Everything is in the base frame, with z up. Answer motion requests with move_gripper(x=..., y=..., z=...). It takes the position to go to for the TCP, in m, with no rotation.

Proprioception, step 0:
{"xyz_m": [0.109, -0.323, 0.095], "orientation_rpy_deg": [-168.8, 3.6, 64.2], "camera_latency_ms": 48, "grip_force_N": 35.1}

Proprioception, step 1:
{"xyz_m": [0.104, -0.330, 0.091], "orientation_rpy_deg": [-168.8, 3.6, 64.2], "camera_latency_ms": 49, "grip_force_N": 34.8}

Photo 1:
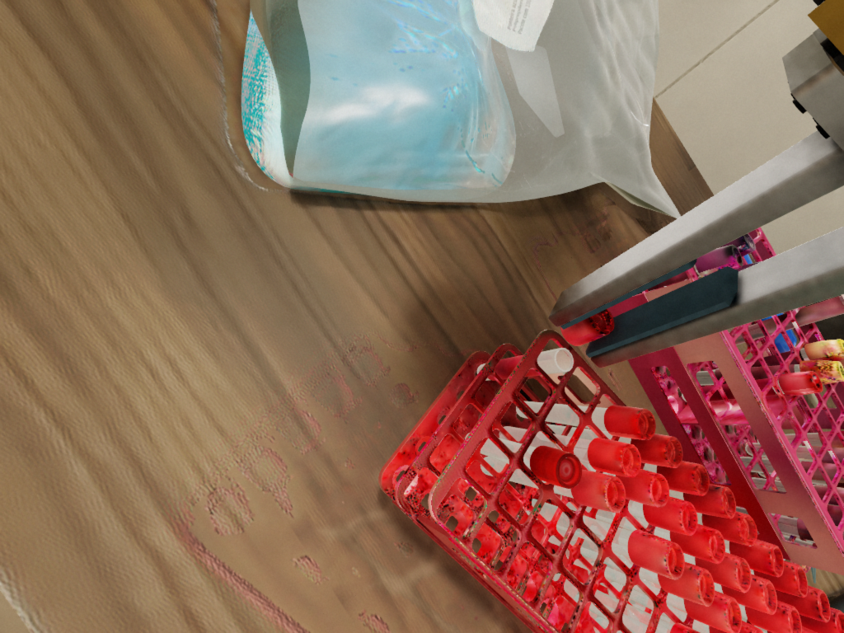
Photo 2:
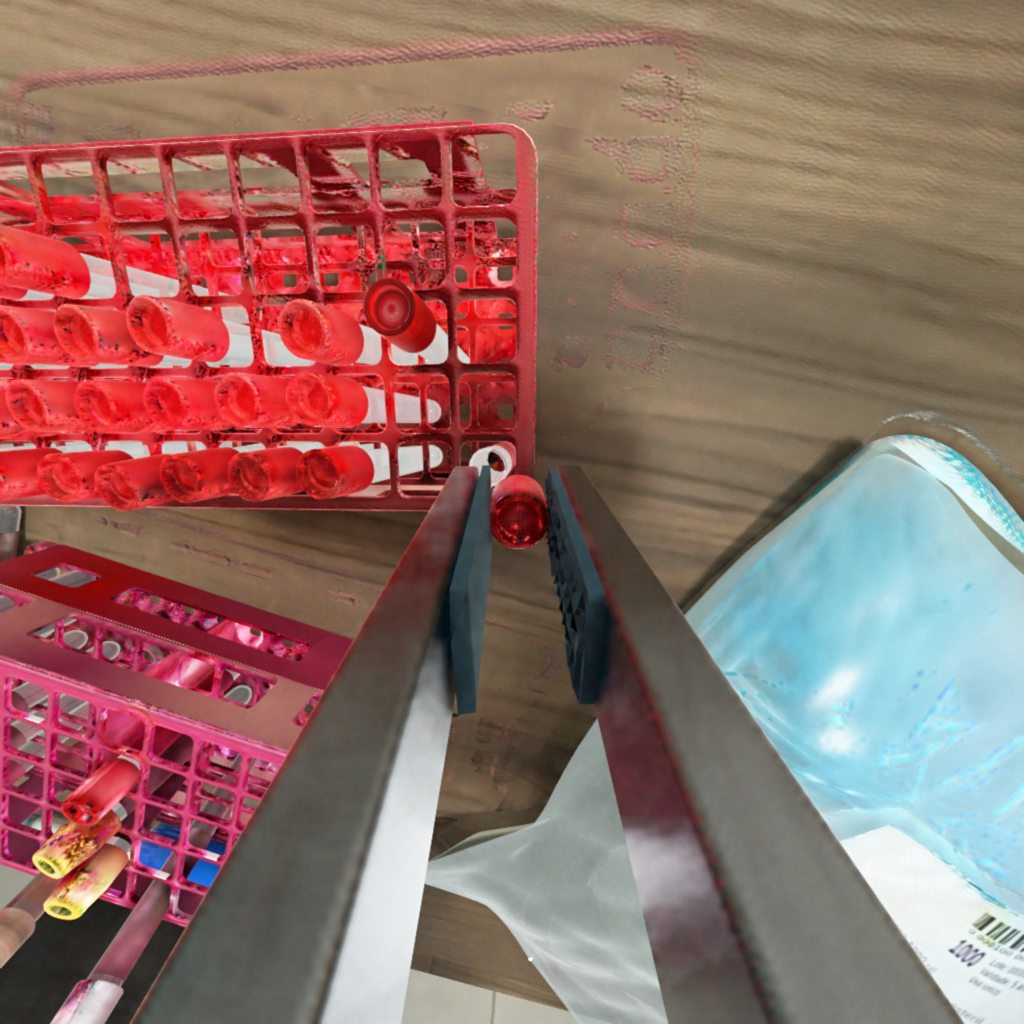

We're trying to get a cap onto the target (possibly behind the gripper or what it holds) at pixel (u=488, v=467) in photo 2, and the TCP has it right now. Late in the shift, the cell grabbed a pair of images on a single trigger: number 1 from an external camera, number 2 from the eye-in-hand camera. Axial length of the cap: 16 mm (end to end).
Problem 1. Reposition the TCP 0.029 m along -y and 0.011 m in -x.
move_gripper(x=0.093, y=-0.359, z=0.091)

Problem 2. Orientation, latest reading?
[-168.8, 3.6, 64.2]

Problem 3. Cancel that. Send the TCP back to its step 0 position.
move_gripper(x=0.109, y=-0.323, z=0.095)
